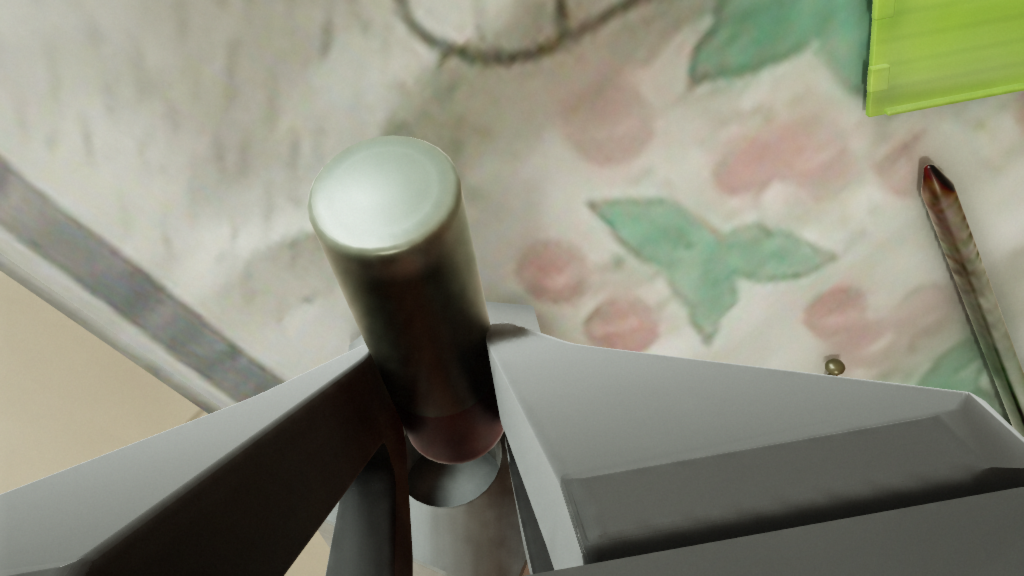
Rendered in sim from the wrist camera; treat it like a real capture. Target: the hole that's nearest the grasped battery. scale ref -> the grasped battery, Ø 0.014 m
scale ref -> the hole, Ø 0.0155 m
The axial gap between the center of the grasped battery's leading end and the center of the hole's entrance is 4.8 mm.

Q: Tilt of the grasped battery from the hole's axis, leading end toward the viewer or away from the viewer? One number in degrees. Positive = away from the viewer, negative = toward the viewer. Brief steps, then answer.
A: Leading end at (458, 421)
50 mm back along its center line: (382, 189)
If it were straight, that would be at (415, 188)
The difference has a component of 6.9 px away from the viewer
At about 8.57 px/mm, that's 6.9 / 8.57 = 0.8 mm
Its rear end leans asin(0.8 / 50) = 1° that way, so its leading end points toward the viewer
Answer: -1
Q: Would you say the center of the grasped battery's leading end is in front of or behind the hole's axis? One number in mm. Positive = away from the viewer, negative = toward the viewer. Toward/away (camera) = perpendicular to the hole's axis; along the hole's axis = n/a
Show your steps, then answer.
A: Leading end at (458, 421), hole at (446, 453)
Gap along the axis ≈ 4.8 mm
Pushed straight in, it lands at (460, 435)
Its miss has a component of 14.8 px away from the viewer
Scale that way ≈ 6.58 px/mm
Offset = 14.8 / 6.58 = 2.2 mm
Answer: 2.2
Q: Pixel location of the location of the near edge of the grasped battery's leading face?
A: (467, 465)
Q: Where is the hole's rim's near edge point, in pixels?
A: (456, 506)
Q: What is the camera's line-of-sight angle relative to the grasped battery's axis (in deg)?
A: 26 degrees
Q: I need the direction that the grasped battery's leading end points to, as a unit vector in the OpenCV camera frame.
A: [0.09, 0.54, 0.83]
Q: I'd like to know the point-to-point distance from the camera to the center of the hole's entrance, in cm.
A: 12.6 cm
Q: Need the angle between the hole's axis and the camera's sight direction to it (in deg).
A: 23 degrees
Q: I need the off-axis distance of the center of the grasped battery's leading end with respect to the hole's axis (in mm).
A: 3.3 mm
